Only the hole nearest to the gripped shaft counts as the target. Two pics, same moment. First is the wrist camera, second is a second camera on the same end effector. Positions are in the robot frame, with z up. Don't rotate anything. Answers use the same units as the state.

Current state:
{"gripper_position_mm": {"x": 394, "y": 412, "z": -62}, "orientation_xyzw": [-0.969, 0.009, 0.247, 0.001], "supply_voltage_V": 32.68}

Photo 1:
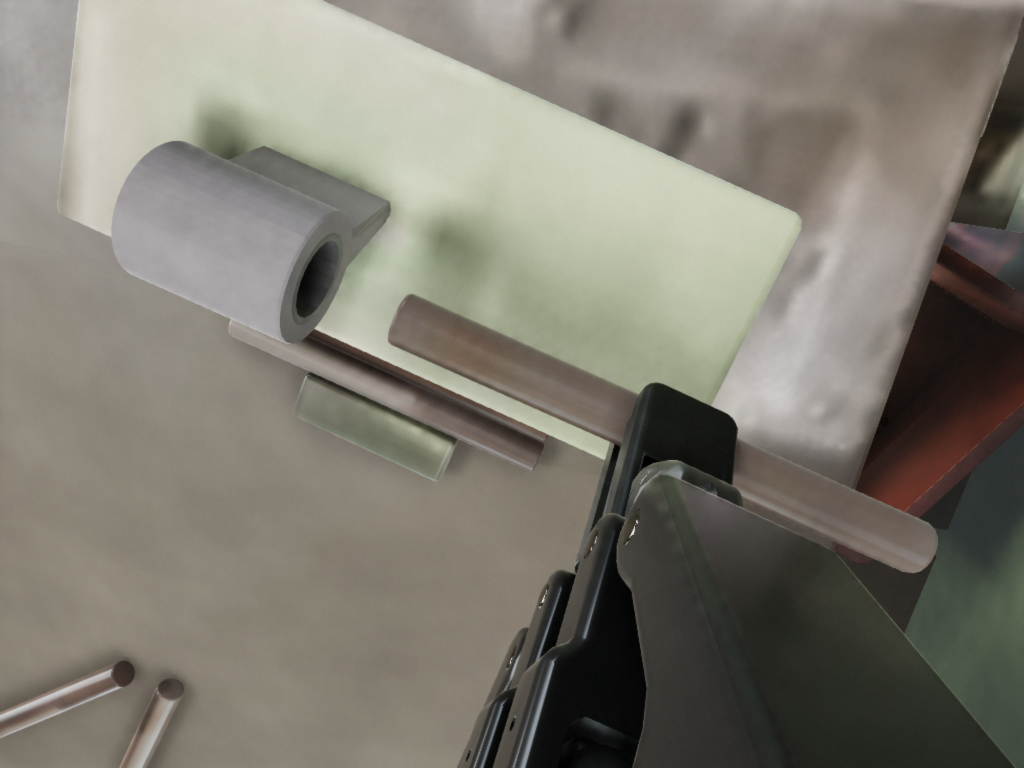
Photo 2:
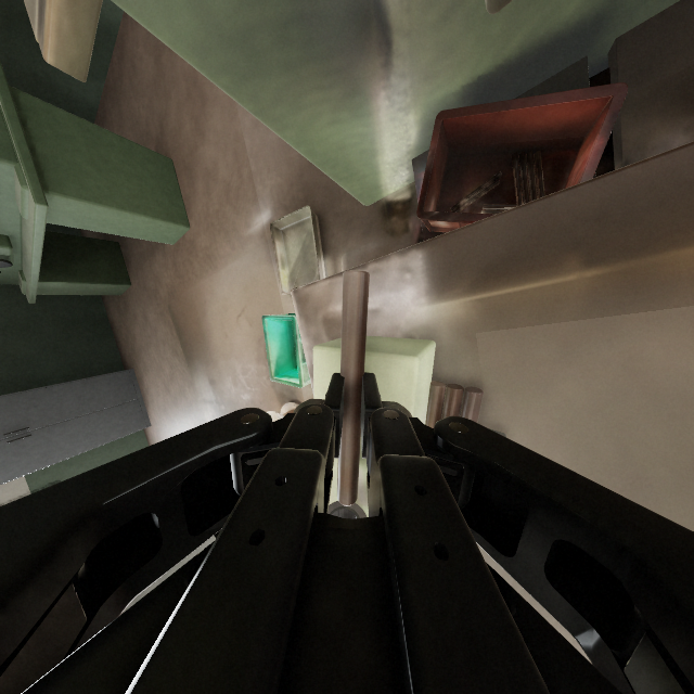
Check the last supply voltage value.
32.68 V

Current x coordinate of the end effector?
394 mm
